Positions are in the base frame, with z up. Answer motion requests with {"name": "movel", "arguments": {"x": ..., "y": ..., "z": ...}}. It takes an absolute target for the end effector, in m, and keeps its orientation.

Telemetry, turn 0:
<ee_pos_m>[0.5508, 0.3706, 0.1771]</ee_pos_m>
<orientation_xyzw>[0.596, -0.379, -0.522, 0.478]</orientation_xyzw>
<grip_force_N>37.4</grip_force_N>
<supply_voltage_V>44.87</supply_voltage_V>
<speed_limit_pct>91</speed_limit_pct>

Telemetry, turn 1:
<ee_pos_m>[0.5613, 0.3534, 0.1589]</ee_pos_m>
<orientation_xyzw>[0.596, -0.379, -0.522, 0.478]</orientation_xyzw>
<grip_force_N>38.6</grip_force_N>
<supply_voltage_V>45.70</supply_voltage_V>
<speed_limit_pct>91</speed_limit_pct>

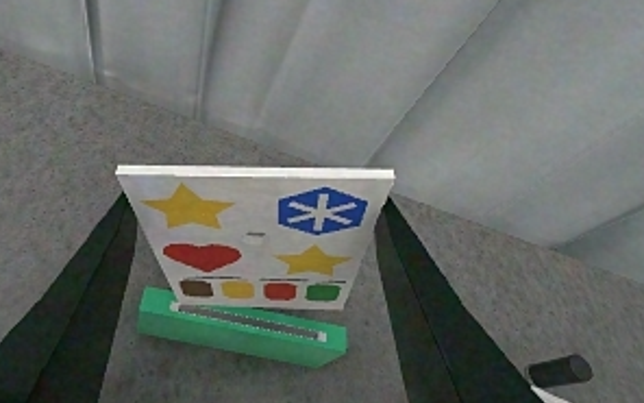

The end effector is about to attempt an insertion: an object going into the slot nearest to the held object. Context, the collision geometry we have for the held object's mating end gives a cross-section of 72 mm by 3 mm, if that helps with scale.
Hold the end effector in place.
{"name": "movel", "arguments": {"x": 0.5613, "y": 0.3534, "z": 0.1589}}
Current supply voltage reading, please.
45.70 V
